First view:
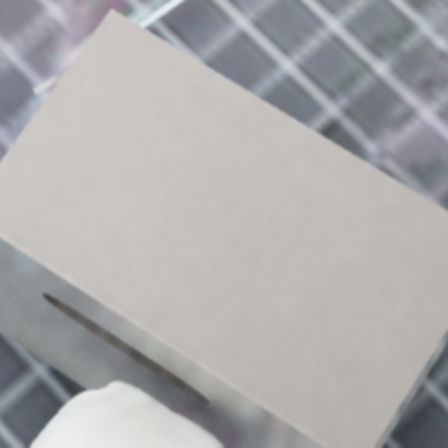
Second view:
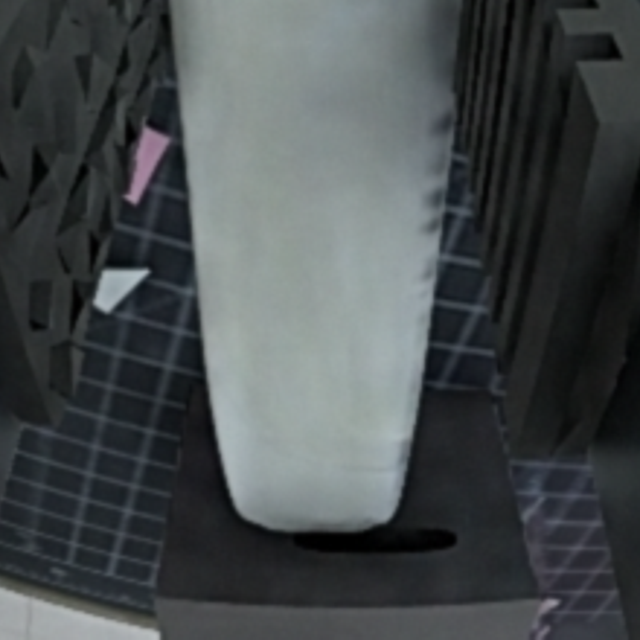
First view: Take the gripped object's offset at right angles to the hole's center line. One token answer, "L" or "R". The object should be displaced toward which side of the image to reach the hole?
L
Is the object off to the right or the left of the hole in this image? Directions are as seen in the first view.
The right
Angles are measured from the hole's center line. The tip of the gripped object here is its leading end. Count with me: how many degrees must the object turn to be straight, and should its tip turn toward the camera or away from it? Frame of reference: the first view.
14.9 degrees, toward the camera.
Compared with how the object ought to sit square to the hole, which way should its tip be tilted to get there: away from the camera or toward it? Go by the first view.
Toward it
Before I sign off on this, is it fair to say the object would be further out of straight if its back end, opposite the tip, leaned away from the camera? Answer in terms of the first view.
No
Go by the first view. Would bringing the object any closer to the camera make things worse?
Yes
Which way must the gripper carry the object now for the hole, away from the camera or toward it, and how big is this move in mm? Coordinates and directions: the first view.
Away from the camera, 1 mm.
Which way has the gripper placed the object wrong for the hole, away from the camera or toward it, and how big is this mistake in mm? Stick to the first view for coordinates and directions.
Toward the camera, 1 mm.
